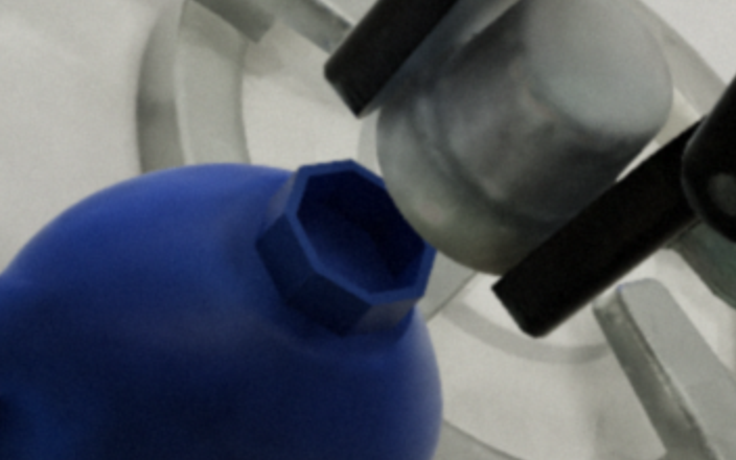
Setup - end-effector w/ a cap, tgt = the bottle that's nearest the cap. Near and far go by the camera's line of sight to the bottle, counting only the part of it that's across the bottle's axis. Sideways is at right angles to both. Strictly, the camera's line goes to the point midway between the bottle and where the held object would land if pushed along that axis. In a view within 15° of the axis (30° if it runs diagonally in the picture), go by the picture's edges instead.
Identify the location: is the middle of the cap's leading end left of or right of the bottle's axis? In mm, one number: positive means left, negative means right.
-5

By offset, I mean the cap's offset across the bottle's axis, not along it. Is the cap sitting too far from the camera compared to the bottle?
No

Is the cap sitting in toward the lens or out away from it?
in

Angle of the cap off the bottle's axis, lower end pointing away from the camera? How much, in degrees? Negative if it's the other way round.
6

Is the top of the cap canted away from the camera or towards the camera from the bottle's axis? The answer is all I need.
Towards

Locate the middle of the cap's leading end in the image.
[474, 174]

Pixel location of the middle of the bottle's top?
[362, 230]

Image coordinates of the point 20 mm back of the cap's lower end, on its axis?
[577, 77]

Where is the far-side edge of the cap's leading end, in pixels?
[531, 115]

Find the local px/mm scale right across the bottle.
9.1

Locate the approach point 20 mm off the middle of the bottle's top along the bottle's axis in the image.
[460, 127]

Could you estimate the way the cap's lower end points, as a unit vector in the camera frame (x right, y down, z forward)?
[-0.47, 0.46, 0.75]

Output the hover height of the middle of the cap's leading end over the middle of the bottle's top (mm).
21 mm

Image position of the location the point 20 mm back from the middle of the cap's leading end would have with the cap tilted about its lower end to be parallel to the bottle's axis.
[583, 63]

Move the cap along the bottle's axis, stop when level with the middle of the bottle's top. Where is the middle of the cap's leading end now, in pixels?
[368, 284]

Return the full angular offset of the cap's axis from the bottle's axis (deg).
6°
